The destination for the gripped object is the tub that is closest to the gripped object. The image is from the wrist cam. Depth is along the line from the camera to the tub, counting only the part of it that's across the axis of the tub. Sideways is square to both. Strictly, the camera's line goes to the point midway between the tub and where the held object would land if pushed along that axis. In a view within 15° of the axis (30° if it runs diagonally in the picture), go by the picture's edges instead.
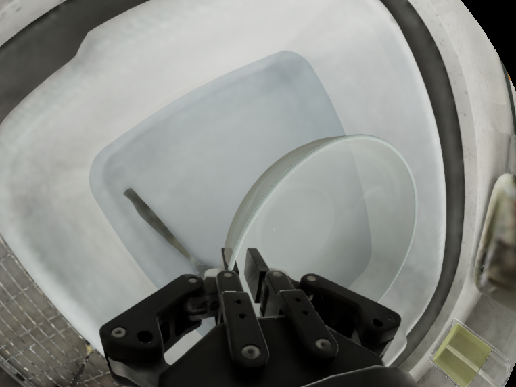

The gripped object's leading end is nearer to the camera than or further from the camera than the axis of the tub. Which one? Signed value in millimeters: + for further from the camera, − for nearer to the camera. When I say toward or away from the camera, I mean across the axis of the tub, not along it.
1.7
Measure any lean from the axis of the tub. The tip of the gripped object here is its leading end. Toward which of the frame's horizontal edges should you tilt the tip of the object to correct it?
Toward the bottom edge
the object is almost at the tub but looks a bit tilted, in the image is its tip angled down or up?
its tip is angled up.
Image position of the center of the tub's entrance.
(280, 231)
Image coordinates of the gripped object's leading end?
(300, 228)
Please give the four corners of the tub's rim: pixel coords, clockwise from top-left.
(64, 174), (305, 37), (382, 262), (235, 375)
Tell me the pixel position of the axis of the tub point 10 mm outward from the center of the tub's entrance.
(285, 234)
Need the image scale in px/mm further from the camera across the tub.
0.8
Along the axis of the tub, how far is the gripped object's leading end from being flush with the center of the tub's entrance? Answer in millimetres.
25.1 mm
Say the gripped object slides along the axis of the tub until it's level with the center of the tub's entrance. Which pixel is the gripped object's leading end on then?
(287, 221)
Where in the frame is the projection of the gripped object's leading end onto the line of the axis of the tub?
(293, 239)
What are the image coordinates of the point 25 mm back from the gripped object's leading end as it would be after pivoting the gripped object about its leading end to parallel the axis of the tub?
(316, 237)
